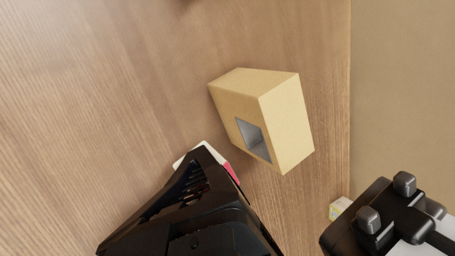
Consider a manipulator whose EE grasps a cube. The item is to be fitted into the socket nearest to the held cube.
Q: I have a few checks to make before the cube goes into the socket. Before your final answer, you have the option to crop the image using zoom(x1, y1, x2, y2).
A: zoom(180, 110, 290, 220)
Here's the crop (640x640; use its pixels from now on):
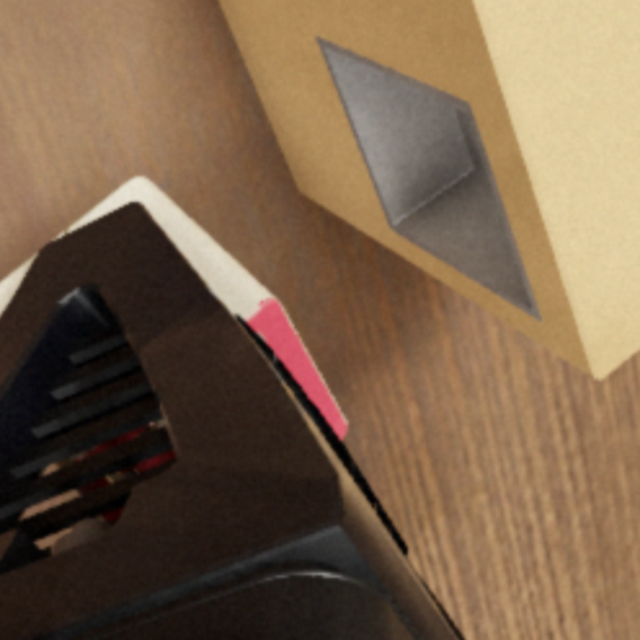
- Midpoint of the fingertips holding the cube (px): (183, 339)
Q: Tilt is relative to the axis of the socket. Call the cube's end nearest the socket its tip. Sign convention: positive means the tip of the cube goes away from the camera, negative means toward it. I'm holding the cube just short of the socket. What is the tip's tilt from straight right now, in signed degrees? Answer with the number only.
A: -5
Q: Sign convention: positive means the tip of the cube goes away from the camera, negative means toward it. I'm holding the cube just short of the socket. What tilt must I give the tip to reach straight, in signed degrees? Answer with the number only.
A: 5
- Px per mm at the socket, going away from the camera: 2.8
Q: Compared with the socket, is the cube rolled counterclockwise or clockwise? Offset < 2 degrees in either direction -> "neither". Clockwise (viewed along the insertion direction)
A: Clockwise
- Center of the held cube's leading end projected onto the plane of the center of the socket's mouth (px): (426, 175)
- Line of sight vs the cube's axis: 82 degrees
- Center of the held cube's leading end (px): (247, 299)
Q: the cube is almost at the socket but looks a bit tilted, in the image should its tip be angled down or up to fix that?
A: its tip should be angled down.
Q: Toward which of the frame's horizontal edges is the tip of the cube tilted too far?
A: Toward the top edge
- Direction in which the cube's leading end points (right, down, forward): [0.76, -0.61, 0.24]
